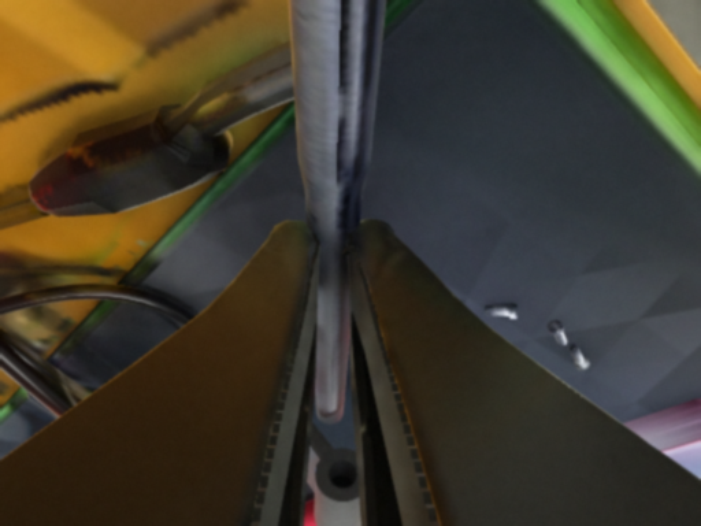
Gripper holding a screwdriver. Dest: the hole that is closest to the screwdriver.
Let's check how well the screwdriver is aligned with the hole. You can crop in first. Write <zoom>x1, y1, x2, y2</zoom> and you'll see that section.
<zoom>230, 320, 410, 500</zoom>
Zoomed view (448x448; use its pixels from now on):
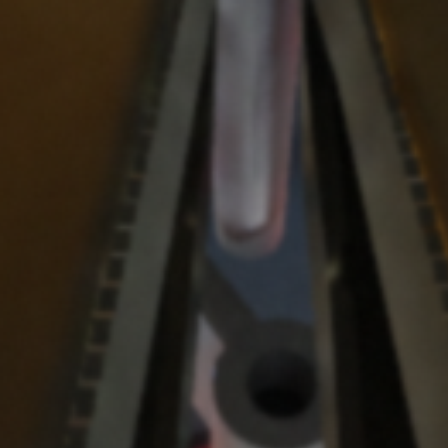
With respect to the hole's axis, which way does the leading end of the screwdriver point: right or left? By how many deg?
0°
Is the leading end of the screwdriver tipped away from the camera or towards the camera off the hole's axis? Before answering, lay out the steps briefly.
If it were straight, the screwdriver would be seen about 28° from end-on
It's seen about 16° from end-on
Its rear end leans 28 - 16 = 12° towards the camera, so its leading end points away from the camera
Answer: Away
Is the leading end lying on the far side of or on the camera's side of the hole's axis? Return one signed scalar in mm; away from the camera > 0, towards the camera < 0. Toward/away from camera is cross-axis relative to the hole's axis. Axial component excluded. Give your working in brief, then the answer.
Leading end at (249, 226), hole at (281, 383)
Gap along the axis ≈ 21.4 mm
Pushed straight in, it lands at (245, 316)
Its miss has a component of 64.3 px away from the camera
Scale that way ≈ 8.48 px/mm
Offset = 64.3 / 8.48 = 7.6 mm
Answer: 7.6
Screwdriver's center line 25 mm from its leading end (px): (250, 149)
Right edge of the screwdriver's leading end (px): (283, 228)
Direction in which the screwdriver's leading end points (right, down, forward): [-0.03, 0.48, 0.87]
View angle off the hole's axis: 23°
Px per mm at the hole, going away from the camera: 8.7
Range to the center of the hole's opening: 18.4 cm
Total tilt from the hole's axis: 12°
